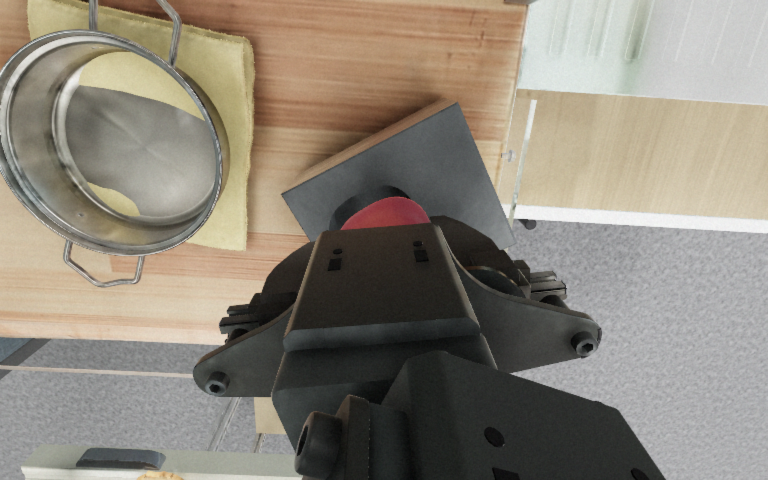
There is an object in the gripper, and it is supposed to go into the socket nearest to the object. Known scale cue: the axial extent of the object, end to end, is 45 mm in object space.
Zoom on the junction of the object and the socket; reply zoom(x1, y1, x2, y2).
zoom(300, 100, 500, 300)
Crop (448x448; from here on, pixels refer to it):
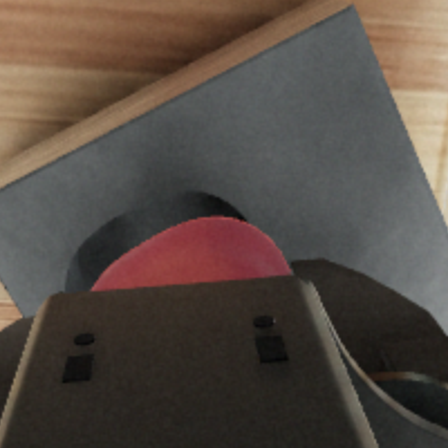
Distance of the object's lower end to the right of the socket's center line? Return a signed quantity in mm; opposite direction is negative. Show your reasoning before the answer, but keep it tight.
Leading end at x=196, y=322, socket at x=171, y=291
Gap along the axis ≈ 17.6 mm
Pushed straight in, it lands at x=194, y=290
Its miss has a component of 23.7 px to the right
Scale that way ≈ 4.79 px/mm
Offset = 23.7 / 4.79 = 4.9 mm
=> 4.9
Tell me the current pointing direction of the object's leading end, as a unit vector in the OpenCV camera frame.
[-0.01, -0.37, 0.93]
